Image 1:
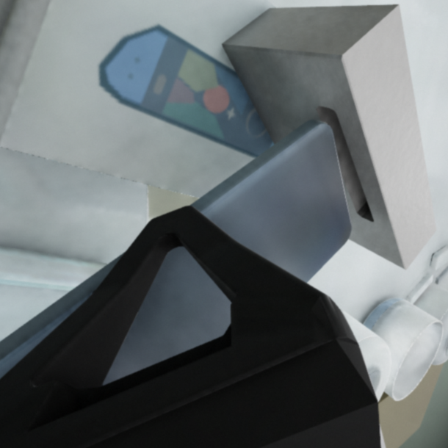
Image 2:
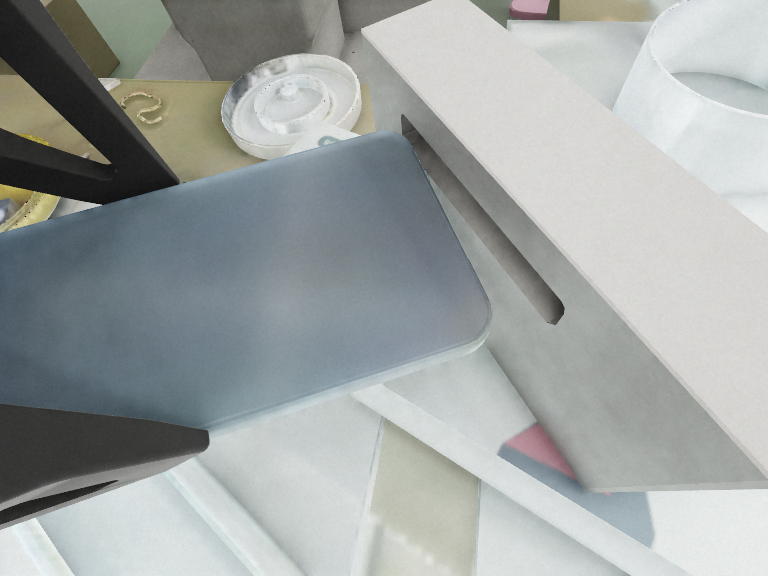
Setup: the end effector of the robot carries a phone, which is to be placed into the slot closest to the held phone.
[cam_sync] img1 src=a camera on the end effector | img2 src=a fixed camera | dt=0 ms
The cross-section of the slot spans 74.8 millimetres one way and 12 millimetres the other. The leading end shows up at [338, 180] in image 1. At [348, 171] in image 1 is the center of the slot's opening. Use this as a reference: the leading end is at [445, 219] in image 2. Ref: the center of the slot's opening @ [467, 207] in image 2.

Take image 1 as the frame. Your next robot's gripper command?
Swing the phone's rear end 5° to the right and 9° further from the camera, pivoting on its leading end. Then slide it straight in.
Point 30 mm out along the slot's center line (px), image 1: [307, 214]
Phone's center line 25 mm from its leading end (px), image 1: [302, 211]
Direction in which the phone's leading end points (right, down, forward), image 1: [0.68, -0.58, 0.45]
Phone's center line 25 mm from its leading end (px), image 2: [355, 246]
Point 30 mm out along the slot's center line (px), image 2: [367, 256]
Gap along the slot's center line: 7 mm
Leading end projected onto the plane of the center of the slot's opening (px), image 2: [467, 208]
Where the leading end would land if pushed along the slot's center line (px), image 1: [347, 170]
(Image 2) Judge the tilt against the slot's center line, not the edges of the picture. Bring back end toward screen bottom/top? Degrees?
Toward screen bottom, 9°
